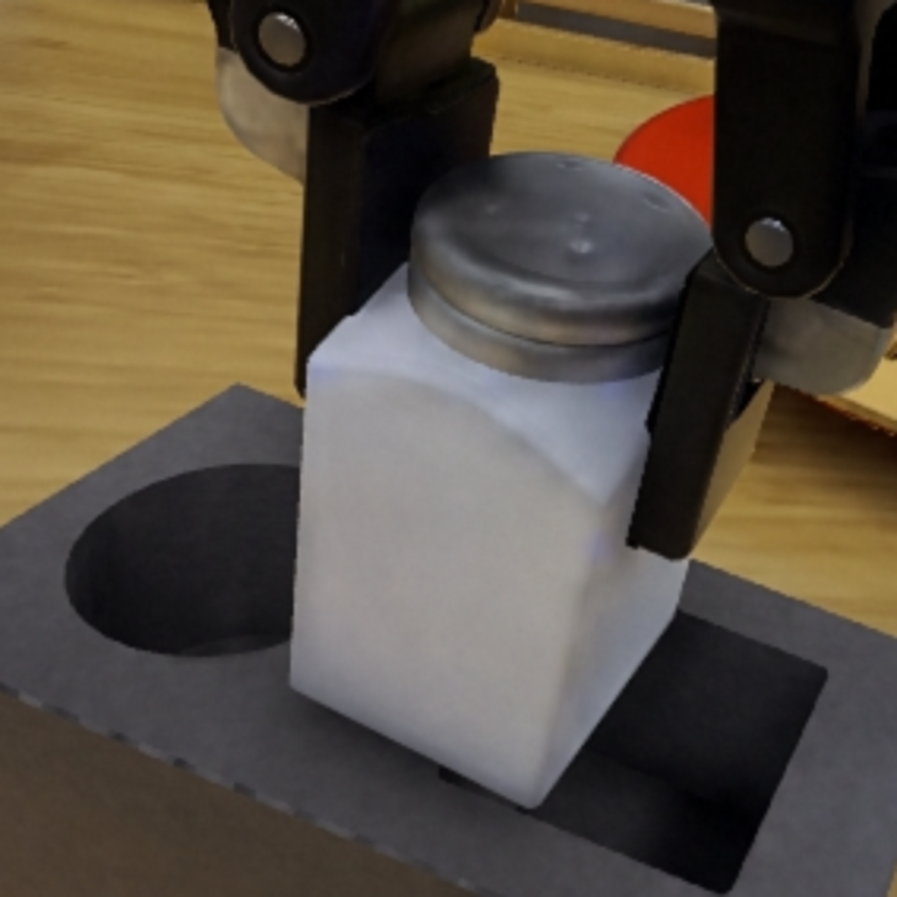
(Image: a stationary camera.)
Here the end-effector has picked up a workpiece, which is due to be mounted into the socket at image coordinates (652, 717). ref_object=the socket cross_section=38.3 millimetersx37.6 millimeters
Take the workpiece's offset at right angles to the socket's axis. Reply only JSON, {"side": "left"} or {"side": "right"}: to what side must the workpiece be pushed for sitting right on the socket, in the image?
{"side": "right"}

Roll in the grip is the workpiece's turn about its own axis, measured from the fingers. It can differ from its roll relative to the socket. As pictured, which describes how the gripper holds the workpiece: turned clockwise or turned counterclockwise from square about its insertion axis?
It's held turned clockwise from square.

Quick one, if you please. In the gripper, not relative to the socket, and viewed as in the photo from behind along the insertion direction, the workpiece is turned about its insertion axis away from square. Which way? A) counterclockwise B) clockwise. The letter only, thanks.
B

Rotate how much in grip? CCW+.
+2°

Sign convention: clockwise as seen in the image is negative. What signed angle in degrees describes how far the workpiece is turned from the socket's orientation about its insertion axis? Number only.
-2

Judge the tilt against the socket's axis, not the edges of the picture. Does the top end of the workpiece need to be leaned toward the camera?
No

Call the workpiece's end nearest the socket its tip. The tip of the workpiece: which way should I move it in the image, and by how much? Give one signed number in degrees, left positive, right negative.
-2°

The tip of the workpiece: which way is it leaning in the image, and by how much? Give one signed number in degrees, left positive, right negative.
2°

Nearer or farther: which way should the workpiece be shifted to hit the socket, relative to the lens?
Nearer
